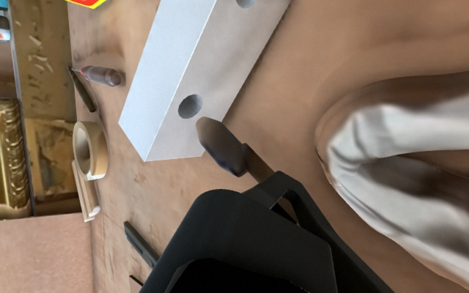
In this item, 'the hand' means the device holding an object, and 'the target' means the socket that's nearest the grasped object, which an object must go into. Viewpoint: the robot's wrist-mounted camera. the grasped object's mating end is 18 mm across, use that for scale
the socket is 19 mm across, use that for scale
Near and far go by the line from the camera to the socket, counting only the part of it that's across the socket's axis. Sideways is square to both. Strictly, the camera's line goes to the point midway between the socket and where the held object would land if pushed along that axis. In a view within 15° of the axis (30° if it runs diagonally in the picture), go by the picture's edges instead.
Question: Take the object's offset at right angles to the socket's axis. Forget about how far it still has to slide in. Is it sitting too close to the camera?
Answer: Yes
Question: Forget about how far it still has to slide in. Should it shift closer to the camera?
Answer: No
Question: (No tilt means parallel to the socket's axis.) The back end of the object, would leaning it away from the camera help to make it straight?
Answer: No
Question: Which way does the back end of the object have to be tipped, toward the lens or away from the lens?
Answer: Toward the lens
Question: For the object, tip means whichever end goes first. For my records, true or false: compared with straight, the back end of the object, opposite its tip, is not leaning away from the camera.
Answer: False
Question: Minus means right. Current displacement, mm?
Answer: 1.9 mm
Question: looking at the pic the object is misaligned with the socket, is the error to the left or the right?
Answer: to the left
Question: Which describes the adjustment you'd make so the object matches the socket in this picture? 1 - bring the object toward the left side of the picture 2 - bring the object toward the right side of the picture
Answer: 2
